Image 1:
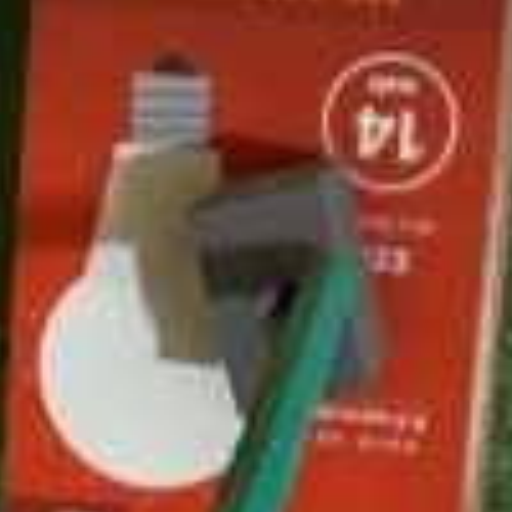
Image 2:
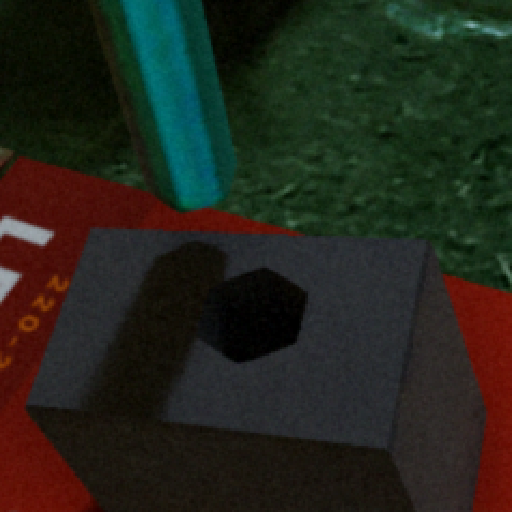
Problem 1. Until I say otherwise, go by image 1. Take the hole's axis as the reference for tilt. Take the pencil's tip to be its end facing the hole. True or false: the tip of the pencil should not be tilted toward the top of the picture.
True

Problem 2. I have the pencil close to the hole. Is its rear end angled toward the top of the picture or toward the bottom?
Bottom

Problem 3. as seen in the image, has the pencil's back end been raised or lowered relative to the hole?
it's been lowered.

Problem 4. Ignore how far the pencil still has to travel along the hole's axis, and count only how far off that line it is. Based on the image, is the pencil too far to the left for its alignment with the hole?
No

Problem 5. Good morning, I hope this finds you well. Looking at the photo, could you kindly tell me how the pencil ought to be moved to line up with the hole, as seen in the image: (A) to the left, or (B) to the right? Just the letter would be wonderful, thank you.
A

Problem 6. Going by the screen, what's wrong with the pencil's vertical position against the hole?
It's high

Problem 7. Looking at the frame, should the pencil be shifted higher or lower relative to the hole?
Lower

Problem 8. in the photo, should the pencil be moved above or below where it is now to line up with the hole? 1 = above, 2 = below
2
